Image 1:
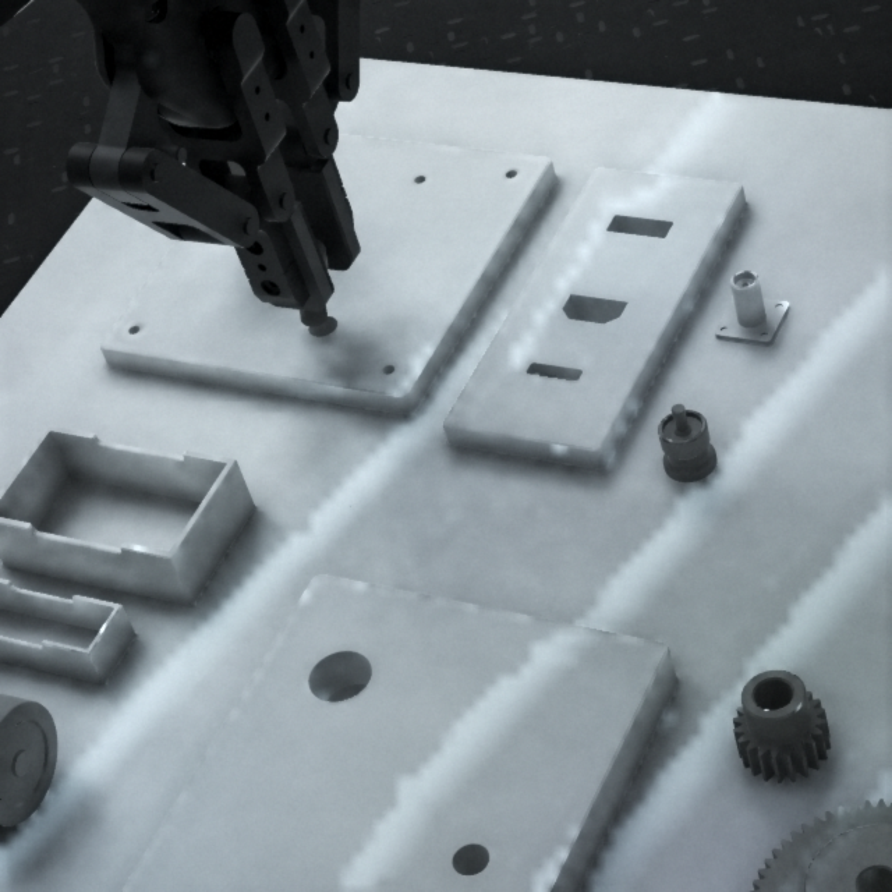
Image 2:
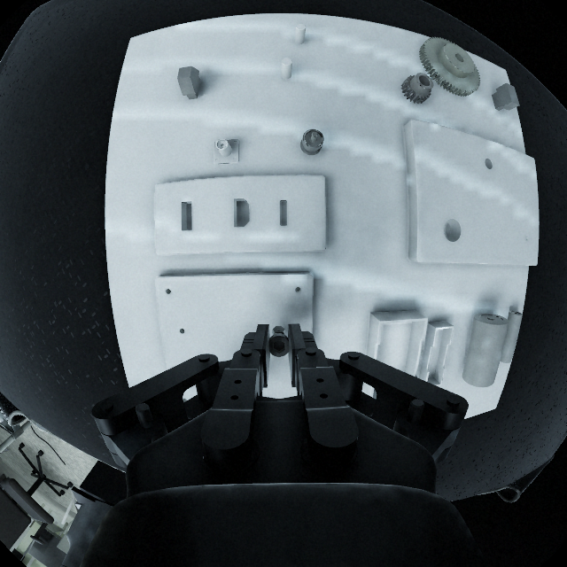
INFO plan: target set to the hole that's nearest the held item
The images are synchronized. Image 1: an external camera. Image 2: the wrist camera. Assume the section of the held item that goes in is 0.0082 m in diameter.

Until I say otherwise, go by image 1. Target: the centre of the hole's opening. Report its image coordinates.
(323, 326)
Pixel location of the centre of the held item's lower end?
(314, 317)
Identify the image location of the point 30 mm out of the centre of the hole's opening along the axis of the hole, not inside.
(296, 251)
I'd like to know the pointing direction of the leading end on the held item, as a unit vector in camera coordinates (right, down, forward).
[0.07, 0.66, 0.75]
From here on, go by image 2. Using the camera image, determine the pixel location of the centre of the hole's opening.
(278, 332)
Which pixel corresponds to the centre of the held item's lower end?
(279, 336)
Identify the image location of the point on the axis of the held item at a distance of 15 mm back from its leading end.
(279, 341)
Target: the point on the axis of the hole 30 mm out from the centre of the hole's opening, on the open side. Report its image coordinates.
(278, 350)
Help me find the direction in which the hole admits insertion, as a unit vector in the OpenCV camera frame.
[-0.02, -0.18, 0.98]
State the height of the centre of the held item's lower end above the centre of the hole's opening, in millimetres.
3.3
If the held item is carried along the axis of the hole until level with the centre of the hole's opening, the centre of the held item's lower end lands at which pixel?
(279, 334)
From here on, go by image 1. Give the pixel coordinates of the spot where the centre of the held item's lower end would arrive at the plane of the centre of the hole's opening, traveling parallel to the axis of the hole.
(317, 325)
